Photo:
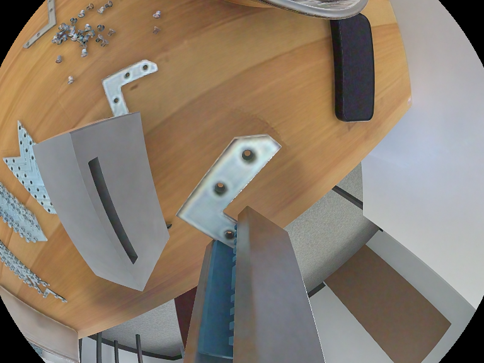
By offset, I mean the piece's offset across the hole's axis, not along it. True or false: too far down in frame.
False

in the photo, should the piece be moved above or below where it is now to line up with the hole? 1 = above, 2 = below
2

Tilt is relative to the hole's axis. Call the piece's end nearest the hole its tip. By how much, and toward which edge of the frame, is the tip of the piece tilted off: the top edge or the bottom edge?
5.1° toward the bottom edge

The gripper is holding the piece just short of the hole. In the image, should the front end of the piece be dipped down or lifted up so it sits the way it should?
up

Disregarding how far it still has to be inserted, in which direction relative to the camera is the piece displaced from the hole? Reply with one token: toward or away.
away

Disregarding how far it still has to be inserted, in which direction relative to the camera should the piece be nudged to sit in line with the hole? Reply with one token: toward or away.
toward
